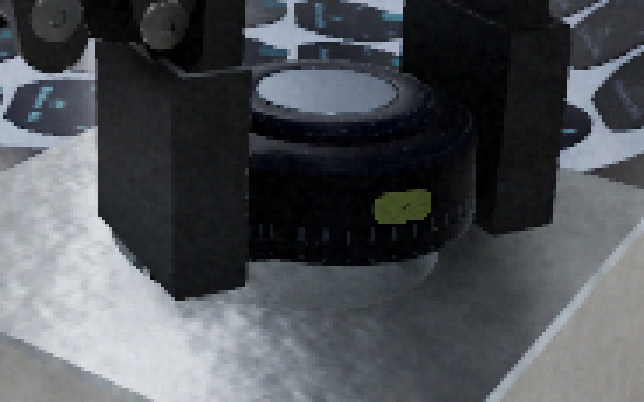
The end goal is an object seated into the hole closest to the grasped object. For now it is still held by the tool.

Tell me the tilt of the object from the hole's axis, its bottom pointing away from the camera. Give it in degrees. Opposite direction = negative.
-2
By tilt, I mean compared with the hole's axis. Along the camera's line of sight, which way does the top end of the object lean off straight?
Away from the camera
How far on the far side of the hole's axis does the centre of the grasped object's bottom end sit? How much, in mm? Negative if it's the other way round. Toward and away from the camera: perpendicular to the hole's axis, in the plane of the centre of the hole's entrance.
-1.0
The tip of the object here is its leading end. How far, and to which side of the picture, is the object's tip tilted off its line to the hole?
3° to the right
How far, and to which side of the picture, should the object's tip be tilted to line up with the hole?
3° to the left
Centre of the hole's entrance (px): x=273, y=231
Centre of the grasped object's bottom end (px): x=316, y=206
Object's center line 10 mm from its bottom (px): x=318, y=111
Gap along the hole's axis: 3.8 mm
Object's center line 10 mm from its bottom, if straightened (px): x=323, y=113
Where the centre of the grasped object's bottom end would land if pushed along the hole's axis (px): x=314, y=240
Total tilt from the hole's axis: 4 degrees
